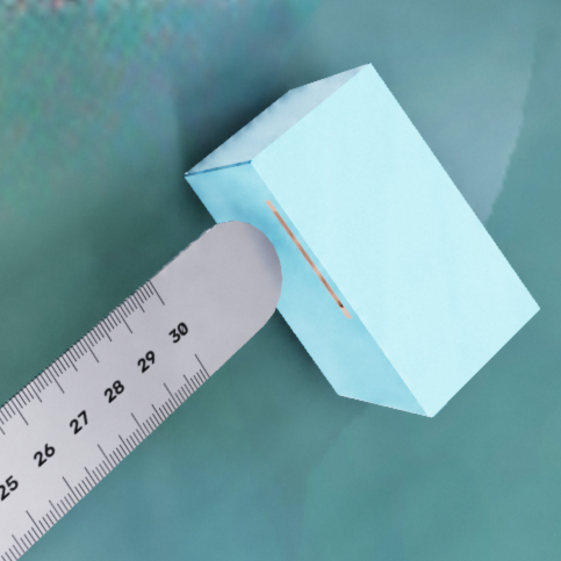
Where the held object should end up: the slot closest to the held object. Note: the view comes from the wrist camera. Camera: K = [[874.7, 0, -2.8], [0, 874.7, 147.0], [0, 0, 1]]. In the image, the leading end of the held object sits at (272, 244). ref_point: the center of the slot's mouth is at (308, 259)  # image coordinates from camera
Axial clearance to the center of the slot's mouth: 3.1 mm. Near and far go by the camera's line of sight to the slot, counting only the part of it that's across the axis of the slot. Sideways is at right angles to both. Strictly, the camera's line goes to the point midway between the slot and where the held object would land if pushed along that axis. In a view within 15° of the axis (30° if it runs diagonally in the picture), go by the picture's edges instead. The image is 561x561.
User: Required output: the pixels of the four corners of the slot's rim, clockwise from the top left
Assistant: (272, 211), (277, 211), (344, 307), (339, 307)
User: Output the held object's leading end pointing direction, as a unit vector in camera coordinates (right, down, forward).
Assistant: [0.76, -0.55, 0.35]
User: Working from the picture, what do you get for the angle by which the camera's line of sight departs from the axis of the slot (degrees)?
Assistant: 64°
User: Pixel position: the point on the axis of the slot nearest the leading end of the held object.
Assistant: (299, 267)
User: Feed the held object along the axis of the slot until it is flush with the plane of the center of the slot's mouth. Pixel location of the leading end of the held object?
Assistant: (281, 236)
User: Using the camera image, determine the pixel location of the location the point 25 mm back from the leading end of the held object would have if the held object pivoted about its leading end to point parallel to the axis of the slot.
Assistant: (195, 310)
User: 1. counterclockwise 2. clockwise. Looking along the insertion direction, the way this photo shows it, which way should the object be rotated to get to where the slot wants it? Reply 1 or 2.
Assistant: 1
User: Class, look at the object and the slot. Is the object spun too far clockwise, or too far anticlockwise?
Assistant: clockwise
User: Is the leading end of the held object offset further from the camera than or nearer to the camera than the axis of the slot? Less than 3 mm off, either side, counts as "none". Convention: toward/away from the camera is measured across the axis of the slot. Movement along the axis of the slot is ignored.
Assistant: none
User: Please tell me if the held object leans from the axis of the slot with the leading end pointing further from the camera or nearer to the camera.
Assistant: further
